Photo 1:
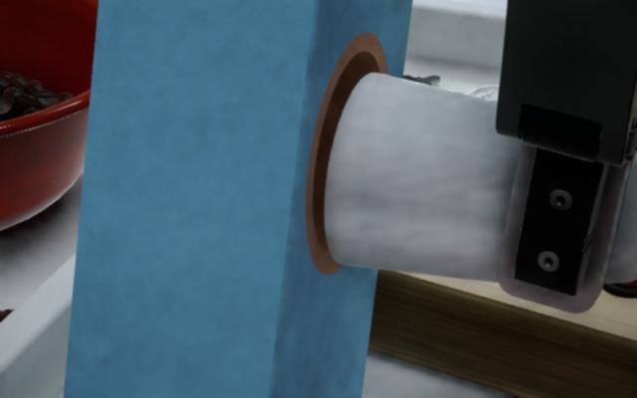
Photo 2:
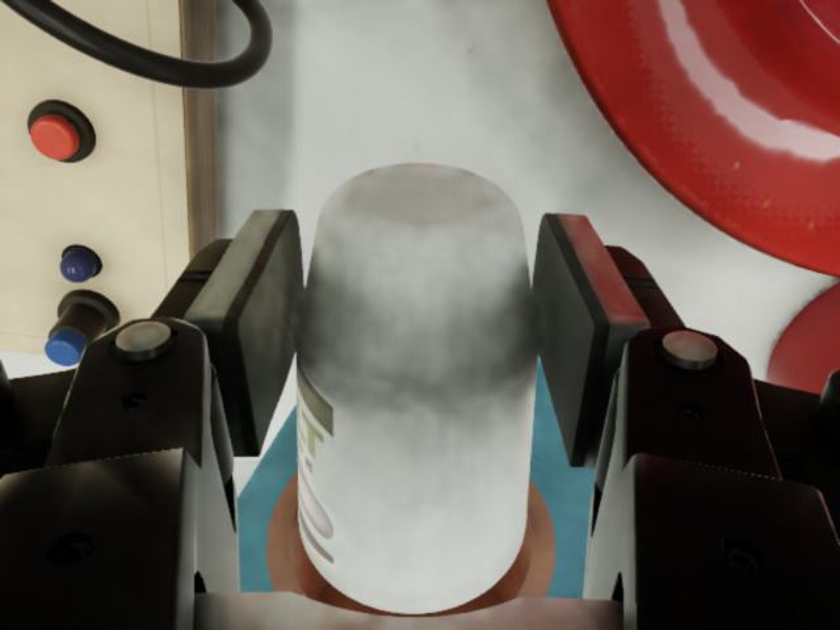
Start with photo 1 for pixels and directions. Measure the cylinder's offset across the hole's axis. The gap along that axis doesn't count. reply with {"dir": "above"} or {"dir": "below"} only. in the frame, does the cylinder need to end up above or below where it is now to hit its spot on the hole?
{"dir": "above"}

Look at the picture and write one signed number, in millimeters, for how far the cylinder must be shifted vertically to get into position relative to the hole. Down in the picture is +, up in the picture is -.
-3 mm

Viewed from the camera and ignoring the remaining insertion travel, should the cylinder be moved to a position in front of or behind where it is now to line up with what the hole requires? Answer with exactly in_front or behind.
in_front

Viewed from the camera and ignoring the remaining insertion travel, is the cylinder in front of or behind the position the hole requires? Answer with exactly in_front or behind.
behind

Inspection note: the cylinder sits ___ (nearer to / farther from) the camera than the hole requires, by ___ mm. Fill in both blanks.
Farther from, 1 mm
